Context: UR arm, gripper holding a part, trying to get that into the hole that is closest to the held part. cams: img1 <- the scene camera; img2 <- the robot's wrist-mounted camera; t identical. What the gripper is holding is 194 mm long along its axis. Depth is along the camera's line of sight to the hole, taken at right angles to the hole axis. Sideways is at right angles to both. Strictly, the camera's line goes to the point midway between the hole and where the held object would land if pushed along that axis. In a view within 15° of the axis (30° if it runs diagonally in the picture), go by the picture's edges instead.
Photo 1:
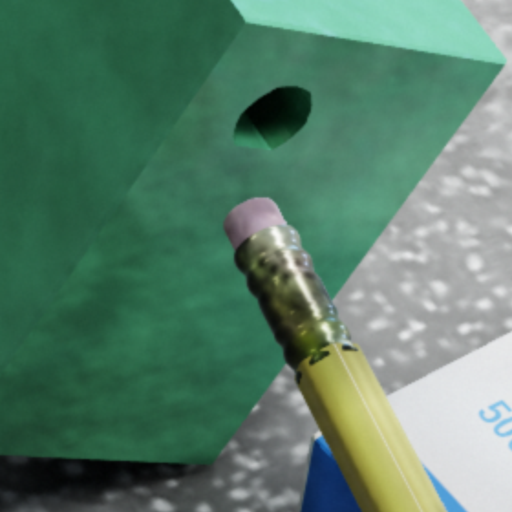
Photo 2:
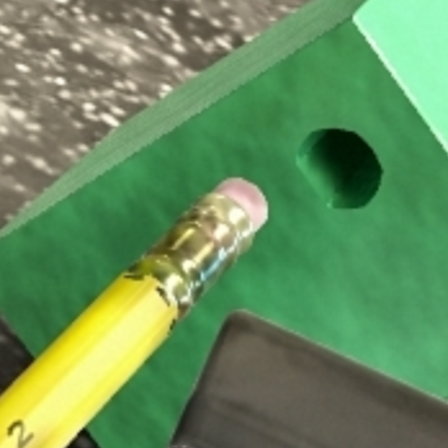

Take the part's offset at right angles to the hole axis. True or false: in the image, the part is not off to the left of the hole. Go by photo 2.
False

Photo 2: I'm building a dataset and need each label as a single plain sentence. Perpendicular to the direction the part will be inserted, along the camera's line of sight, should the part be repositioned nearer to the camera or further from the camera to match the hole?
It should be repositioned nearer to the camera.

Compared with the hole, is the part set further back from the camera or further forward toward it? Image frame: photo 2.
Further back

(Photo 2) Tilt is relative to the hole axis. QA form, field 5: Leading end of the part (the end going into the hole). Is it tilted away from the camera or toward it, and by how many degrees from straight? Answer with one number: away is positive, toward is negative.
-9°
